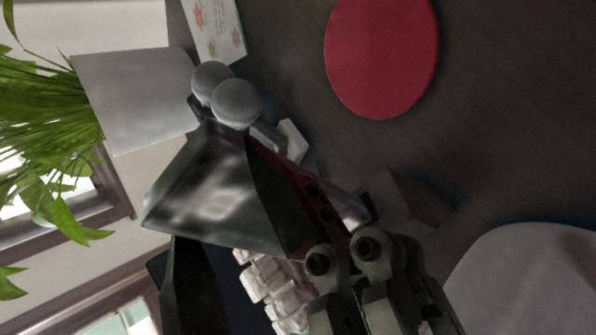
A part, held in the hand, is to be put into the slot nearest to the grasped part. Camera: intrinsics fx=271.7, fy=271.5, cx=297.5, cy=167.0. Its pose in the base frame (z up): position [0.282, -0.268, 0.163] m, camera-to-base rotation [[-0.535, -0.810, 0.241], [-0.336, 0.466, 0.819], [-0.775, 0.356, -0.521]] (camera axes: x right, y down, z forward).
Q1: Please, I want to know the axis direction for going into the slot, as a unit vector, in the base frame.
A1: [-0.55, 0.37, -0.75]

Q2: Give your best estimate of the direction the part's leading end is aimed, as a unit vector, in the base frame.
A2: [-0.50, 0.46, -0.73]

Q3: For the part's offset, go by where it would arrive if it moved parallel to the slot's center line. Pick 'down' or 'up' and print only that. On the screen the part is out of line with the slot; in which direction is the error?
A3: down

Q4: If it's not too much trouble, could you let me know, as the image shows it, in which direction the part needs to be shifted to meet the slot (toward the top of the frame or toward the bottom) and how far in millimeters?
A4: Toward the top of the frame, 3.8 mm

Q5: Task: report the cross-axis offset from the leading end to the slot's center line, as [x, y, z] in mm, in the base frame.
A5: [3.7, 0.5, -2.5]

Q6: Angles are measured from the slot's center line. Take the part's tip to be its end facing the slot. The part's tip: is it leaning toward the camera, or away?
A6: away

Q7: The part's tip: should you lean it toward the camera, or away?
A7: toward

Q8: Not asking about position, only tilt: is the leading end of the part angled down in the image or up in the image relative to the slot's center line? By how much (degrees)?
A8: Down, 1.5°

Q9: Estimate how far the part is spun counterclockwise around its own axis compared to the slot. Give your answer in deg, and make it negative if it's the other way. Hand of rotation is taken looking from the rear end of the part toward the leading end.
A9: 7.5

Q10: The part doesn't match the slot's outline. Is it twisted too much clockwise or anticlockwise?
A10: anticlockwise
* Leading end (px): (337, 232)
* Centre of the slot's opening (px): (339, 227)
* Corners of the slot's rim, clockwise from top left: (308, 232), (367, 190), (379, 220), (314, 261)
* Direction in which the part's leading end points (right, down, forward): [0.68, 0.36, 0.64]
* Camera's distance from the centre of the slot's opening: 19.1 cm
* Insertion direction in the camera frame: [0.75, 0.35, 0.56]
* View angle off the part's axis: 37.7°
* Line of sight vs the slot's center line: 43.5°
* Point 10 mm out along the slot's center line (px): (329, 223)
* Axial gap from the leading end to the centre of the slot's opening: 3.5 mm
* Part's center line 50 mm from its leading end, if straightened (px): (277, 213)
